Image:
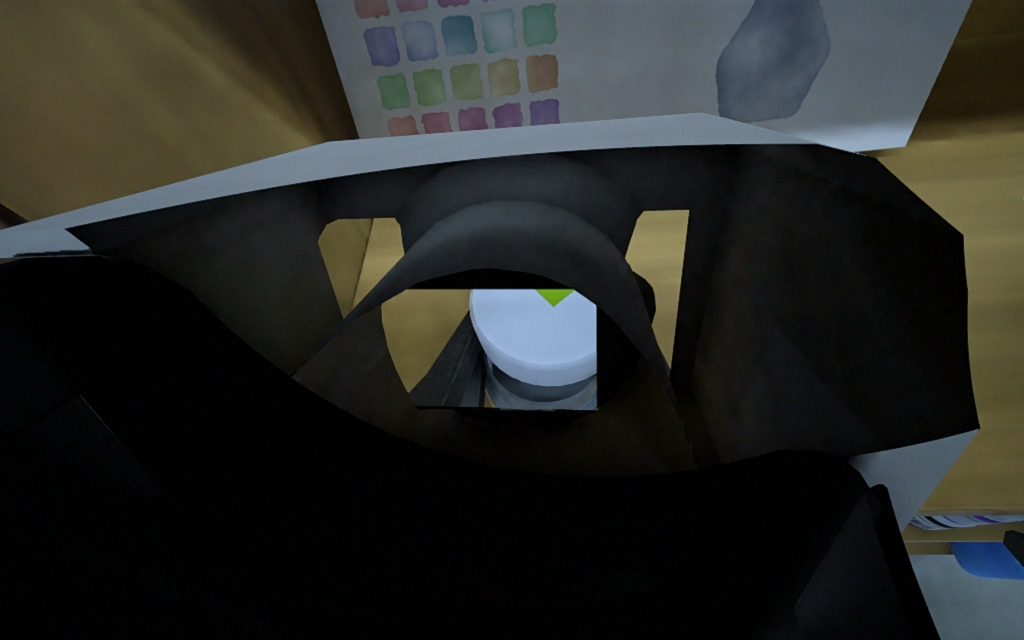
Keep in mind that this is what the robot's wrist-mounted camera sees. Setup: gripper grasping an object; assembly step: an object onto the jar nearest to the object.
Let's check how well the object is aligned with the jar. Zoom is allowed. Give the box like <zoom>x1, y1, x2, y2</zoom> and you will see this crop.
<zoom>390, 180, 660, 450</zoom>
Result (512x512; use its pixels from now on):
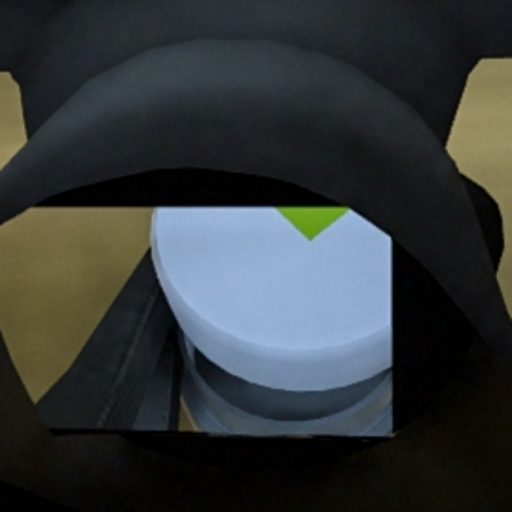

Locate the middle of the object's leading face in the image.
(303, 258)

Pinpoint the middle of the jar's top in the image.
(292, 314)

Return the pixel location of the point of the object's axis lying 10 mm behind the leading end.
(301, 226)

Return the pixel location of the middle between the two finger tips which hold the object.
(305, 258)

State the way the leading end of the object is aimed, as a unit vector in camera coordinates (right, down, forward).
[0.12, 0.48, 0.87]

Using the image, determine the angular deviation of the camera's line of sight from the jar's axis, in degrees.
27

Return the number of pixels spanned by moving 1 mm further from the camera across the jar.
5.1

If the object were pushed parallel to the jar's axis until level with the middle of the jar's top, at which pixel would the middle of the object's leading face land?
(306, 289)

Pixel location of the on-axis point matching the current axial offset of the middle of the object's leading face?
(289, 284)

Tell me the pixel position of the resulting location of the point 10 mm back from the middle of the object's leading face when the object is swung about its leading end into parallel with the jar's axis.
(301, 225)

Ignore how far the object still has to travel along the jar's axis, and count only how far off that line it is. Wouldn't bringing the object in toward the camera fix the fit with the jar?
Yes

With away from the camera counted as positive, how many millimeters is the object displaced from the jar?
5 mm
